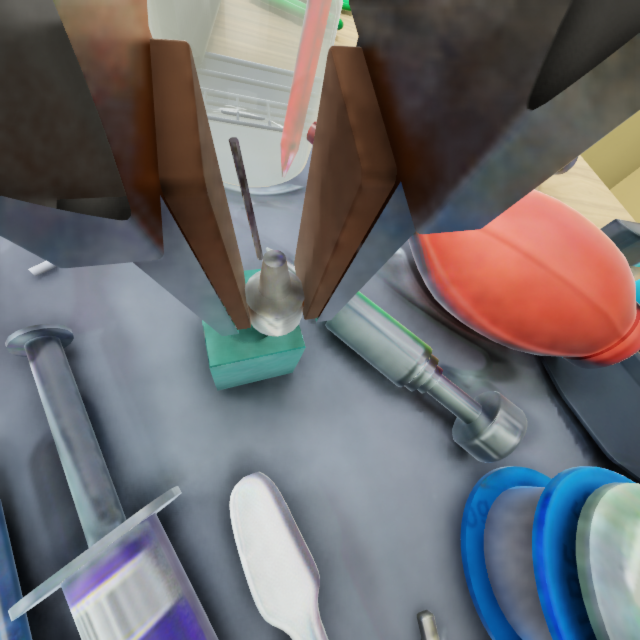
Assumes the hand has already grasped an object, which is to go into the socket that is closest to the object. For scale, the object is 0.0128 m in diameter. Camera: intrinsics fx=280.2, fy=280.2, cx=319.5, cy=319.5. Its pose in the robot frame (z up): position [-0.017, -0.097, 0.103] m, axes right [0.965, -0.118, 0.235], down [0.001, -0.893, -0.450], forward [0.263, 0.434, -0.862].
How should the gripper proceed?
Swing the object's upper end 5.9° right, pivoting on its leading end. Shift the object 7 mm left and 6 mm away from the camera. Then slide it straight in.

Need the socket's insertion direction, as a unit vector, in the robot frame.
[0.00, 0.00, -1.00]

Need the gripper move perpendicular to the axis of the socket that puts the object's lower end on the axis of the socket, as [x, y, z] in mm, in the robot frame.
[-5.9, 6.4, 0.0]

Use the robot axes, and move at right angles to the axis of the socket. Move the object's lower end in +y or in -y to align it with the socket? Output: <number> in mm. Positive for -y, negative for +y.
-6

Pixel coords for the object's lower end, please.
[275, 312]

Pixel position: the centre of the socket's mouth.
[249, 316]

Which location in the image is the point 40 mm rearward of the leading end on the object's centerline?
[273, 145]

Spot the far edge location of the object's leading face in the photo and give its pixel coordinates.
[277, 289]

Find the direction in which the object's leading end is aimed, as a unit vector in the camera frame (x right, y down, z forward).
[-0.13, 0.47, 0.87]

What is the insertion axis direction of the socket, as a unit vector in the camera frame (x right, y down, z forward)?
[-0.24, 0.45, 0.86]

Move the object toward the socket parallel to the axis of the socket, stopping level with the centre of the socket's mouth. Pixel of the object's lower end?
[270, 336]

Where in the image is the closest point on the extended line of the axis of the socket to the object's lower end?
[250, 289]
